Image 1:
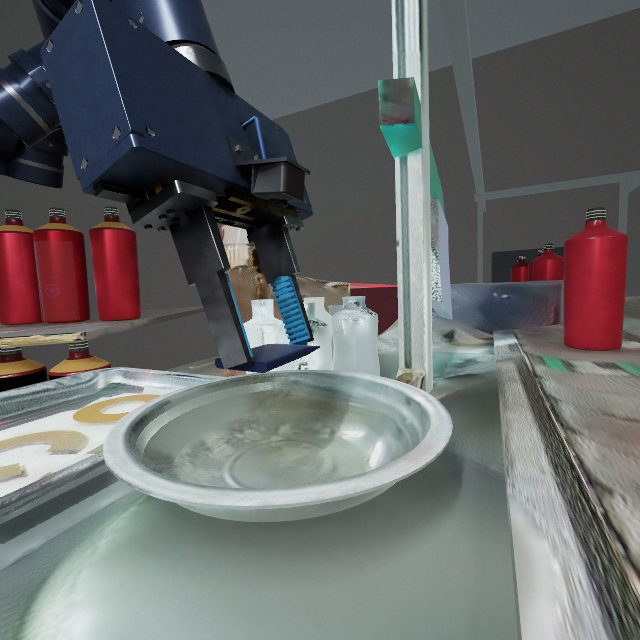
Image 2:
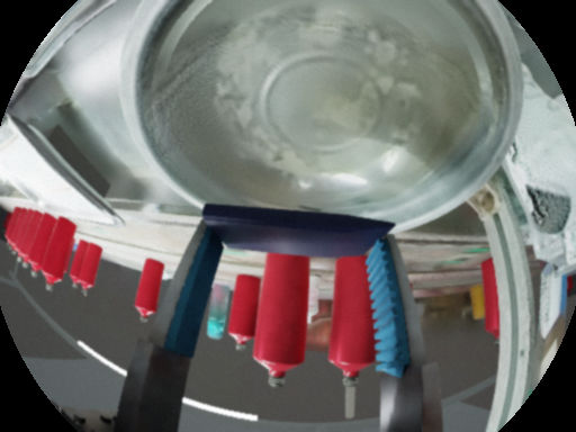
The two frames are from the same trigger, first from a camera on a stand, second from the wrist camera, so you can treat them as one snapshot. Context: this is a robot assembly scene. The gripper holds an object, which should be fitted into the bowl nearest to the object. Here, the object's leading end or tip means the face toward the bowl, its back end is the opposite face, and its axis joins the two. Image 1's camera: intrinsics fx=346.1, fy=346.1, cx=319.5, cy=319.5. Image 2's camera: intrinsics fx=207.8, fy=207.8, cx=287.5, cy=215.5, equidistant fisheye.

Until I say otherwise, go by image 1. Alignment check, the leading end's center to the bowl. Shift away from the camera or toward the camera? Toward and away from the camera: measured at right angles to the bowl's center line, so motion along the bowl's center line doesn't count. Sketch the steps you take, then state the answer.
Image 1: leading end at [269, 359], bowl at [287, 409]
Image 2: leading end at [290, 229], bowl at [323, 165]
Let g be the gap along the axis, d the offset away from image 1's camera, and s the offset to the right in image 1
s ≈ -9.5 mm
In image 1 it looks 30.6 mm out along the axis: 0.94 g + 0.33 d + 0.01 s = 30.6
In image 2 it looks -13.3 mm across the axis (right is positive): 0.9 d + 0.43 s = -13.3
Solving: g = 36.2 mm, d = -10.2 mm
=> away
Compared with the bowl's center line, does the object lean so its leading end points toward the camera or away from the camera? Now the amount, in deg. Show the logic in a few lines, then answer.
If it were straight, the object would be seen about 79° from end-on
It's seen about 78° from end-on
Its back end leans 79 - 78 = 1° toward the camera, so its leading end points away from the camera
=> away, 1°
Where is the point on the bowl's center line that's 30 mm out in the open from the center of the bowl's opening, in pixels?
[285, 364]
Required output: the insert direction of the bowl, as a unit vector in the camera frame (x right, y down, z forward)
[0.04, 1.00, 0.09]
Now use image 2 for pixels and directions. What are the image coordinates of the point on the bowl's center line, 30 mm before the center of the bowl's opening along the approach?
[324, 220]
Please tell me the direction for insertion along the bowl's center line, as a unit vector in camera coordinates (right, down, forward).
[0.09, -0.89, 0.46]
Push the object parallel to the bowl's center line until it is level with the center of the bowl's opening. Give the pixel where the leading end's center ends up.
[296, 160]
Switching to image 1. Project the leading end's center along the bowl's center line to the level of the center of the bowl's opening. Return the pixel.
[272, 415]
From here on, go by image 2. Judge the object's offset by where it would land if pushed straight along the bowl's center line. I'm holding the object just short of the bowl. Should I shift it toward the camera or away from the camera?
I should shift it away from the camera.
